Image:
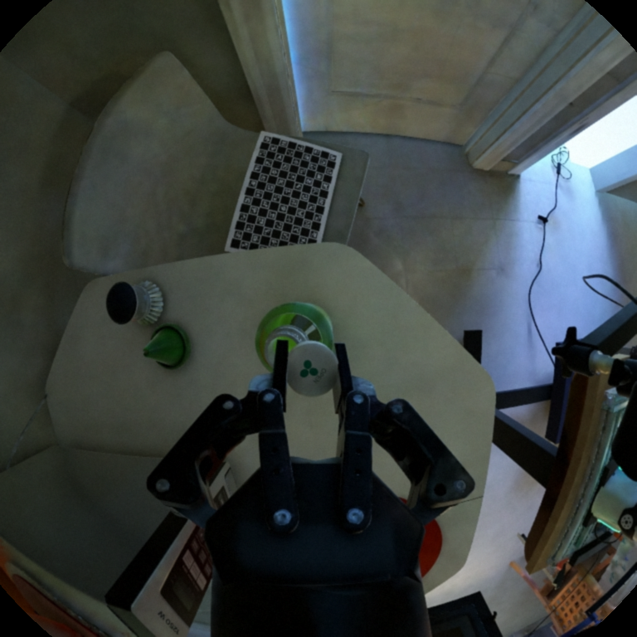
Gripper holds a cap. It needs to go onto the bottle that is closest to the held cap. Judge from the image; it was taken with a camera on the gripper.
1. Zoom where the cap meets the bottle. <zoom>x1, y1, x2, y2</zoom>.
<zoom>210, 290, 390, 470</zoom>
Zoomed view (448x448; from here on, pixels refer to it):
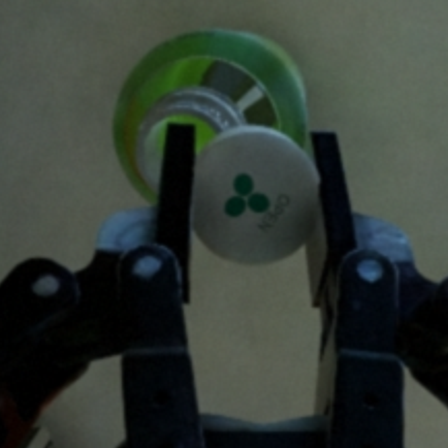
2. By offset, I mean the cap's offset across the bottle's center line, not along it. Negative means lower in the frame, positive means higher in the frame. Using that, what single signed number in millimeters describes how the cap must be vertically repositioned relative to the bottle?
+6 mm
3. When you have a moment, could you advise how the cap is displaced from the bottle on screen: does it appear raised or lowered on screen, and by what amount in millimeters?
Lowered, 6 mm
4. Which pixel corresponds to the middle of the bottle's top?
[182, 155]
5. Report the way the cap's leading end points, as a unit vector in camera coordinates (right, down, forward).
[-0.09, 0.00, 1.00]
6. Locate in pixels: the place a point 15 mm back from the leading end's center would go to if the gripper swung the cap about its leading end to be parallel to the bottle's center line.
[246, 201]
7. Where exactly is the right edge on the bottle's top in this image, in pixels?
[231, 155]
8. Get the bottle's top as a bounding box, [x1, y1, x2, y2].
[135, 107, 230, 202]
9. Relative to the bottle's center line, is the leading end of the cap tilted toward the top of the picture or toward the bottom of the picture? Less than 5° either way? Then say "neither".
neither
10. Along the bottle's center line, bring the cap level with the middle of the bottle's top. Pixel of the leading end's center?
[253, 178]
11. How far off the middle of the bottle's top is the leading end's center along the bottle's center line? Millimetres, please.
Hard to tell when looking along the axis: probably 5 to 24 mm. A look from the side would settle it.
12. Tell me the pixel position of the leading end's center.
[250, 187]
